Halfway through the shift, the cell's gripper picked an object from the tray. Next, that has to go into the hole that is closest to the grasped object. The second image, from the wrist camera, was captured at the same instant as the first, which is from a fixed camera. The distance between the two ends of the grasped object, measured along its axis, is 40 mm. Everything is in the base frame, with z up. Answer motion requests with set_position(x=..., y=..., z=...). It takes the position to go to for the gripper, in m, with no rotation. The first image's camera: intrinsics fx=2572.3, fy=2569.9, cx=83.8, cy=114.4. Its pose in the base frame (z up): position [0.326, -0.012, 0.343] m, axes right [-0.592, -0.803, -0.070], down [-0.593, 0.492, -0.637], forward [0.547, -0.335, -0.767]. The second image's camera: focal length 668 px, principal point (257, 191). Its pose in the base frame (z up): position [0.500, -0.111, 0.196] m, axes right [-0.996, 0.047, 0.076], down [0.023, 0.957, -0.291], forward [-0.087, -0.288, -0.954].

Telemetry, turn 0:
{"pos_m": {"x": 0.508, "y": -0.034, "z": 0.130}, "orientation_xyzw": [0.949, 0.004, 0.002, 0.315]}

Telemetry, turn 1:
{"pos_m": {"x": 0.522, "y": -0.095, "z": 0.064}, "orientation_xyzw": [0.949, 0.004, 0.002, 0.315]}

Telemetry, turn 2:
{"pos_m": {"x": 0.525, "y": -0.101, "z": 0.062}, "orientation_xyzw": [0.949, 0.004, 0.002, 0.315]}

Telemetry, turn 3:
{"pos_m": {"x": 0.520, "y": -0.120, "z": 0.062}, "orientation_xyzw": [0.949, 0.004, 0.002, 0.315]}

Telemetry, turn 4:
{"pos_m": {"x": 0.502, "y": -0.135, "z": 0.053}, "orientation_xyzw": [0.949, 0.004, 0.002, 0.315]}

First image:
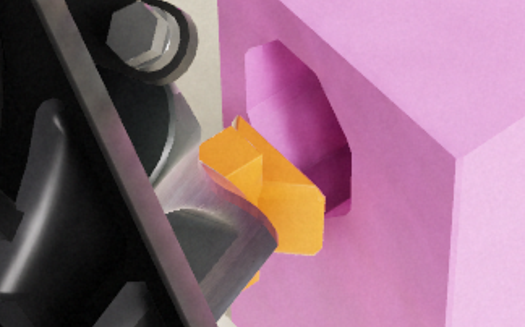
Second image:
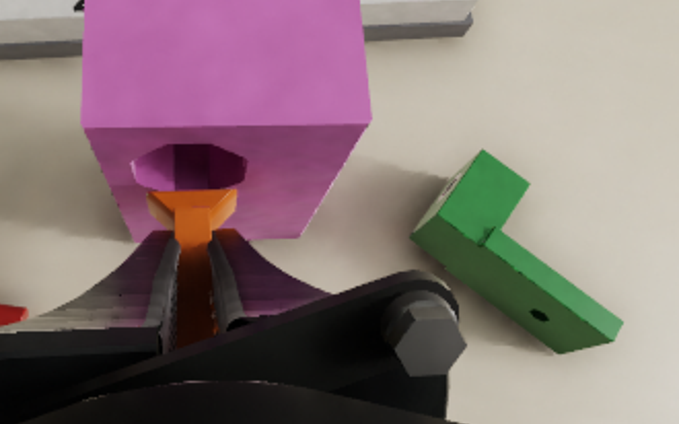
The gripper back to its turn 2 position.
set_position(x=0.525, y=-0.101, z=0.062)

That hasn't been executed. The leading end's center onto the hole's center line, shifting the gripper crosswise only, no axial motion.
set_position(x=0.502, y=-0.135, z=0.061)

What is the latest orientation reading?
[0.949, 0.004, 0.002, 0.315]
